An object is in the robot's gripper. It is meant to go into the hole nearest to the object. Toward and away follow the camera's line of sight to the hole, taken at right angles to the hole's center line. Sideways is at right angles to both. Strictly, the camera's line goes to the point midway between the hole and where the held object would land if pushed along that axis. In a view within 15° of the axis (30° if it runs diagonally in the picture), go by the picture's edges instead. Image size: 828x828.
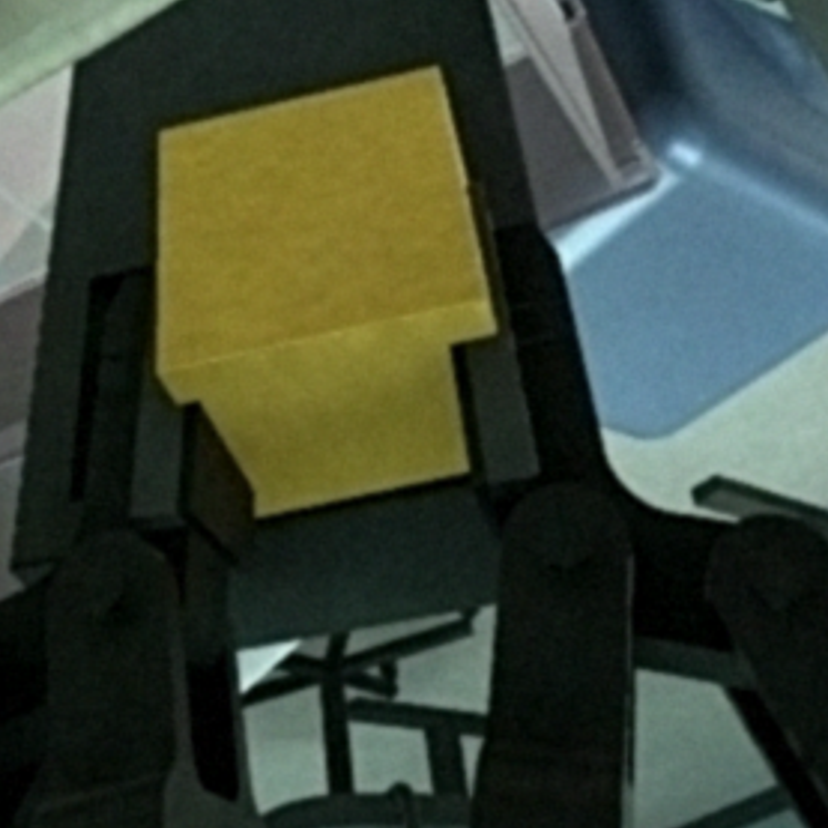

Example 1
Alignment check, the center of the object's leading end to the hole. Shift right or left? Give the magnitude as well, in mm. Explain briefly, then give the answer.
Leading end at (374, 368), hole at (205, 357)
Gap along the axis ≈ 2.5 mm
Pushed straight in, it lands at (378, 378)
Its miss has a component of 144.7 px right
Scale that way ≈ 7.35 px/mm
Offset = 144.7 / 7.35 = 19.7 mm
Answer: 19.7 mm left
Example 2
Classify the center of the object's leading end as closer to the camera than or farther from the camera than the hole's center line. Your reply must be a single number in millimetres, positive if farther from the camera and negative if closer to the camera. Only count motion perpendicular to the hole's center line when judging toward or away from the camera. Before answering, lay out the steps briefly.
Leading end at (374, 368), hole at (205, 357)
Gap along the axis ≈ 2.5 mm
Pushed straight in, it lands at (378, 378)
Its miss has a component of 100.1 px closer to the camera
Scale that way ≈ 5.96 px/mm
Offset = 100.1 / 5.96 = 16.8 mm
Answer: -16.8
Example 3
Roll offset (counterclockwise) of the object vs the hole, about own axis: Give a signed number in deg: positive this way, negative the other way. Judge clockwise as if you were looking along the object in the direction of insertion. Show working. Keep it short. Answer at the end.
Across its leading end, its midline runs from (247, 396) to (503, 340)
Matched to the hole, that would run from (246, 393) to (504, 343)
So it's rolled about 2° counterclockwise
Answer: 2
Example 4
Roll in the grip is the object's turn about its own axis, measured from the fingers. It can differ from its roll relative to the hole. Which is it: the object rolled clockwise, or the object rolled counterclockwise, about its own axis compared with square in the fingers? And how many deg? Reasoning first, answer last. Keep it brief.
Across its leading end, its midline runs from (247, 396) to (503, 340)
Square in the fingers, that would run from (247, 385) to (505, 351)
So it's rolled about 6° counterclockwise
Answer: 6 degrees counterclockwise
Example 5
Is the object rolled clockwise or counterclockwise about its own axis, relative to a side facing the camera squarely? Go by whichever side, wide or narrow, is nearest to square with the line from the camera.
clockwise
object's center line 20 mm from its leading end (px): (339, 283)
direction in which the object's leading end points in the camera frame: [0.19, 0.65, 0.73]
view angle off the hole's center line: 38 degrees
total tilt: 0 degrees
